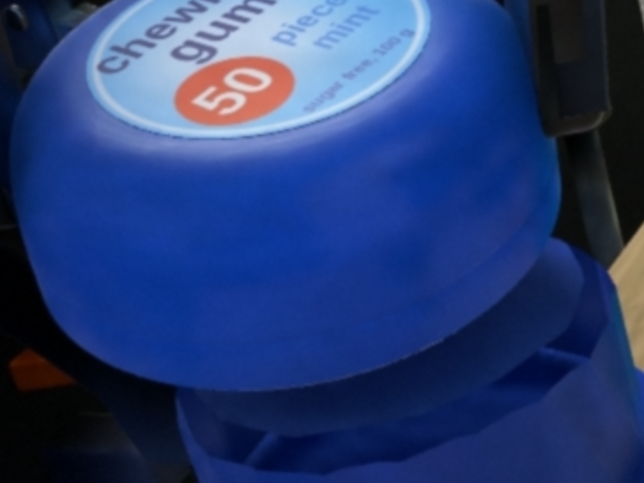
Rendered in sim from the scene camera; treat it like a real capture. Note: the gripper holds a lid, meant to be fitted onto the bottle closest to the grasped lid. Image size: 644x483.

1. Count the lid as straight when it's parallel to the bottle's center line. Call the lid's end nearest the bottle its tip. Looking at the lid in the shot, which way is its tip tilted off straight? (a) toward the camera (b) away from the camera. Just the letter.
b
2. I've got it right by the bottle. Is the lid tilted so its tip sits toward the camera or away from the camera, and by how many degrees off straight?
Tip away from the camera, 12°
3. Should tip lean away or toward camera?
toward
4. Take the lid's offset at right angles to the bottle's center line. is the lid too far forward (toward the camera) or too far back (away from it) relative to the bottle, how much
too far back, 3.4 mm
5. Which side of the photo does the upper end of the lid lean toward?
The right.
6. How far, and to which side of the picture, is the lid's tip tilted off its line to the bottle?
4° to the left
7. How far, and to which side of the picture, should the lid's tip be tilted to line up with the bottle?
4° to the right
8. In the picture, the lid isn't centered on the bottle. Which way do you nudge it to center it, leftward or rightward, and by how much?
Rightward, 5.3 mm
